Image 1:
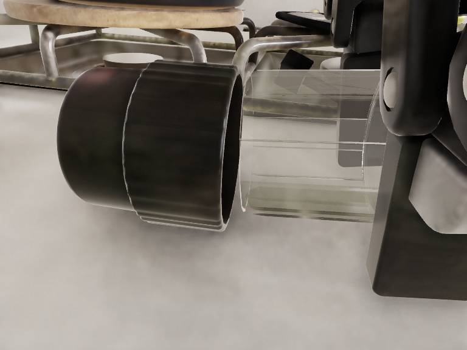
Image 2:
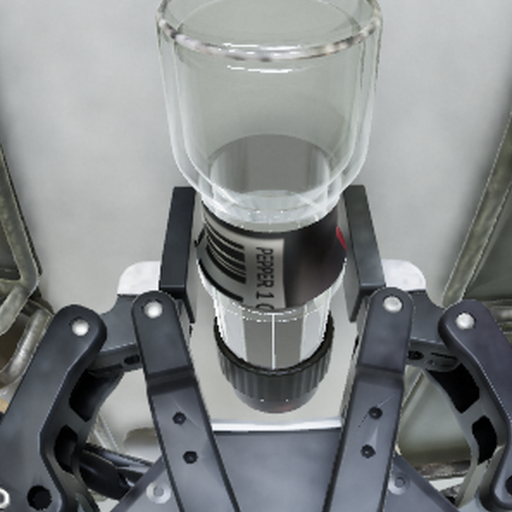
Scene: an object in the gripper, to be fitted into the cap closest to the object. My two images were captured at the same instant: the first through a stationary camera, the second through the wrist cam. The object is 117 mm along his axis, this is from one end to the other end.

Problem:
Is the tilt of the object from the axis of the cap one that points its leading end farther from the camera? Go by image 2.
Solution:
Yes

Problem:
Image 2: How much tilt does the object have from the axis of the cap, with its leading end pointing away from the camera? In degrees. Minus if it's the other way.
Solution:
4

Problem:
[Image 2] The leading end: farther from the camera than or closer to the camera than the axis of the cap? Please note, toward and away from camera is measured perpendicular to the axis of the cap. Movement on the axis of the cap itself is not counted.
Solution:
Closer

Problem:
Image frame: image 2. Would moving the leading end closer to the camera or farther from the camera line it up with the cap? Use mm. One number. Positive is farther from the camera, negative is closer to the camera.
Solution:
2.3

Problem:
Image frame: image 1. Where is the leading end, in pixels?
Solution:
(247, 143)

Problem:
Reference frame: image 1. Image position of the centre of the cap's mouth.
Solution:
(233, 150)

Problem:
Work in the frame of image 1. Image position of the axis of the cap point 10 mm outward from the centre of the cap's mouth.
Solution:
(271, 154)

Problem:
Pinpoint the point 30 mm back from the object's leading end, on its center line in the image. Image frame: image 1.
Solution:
(366, 147)

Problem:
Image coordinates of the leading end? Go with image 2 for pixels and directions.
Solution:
(272, 323)

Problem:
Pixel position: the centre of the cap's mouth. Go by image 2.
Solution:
(273, 324)

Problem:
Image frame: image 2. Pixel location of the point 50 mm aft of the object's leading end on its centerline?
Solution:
(271, 228)

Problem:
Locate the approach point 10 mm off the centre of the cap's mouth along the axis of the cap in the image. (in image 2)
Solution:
(273, 307)

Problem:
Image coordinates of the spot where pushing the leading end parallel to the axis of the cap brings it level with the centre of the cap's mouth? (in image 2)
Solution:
(272, 329)

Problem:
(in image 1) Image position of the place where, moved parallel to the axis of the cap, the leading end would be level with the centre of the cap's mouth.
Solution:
(234, 142)
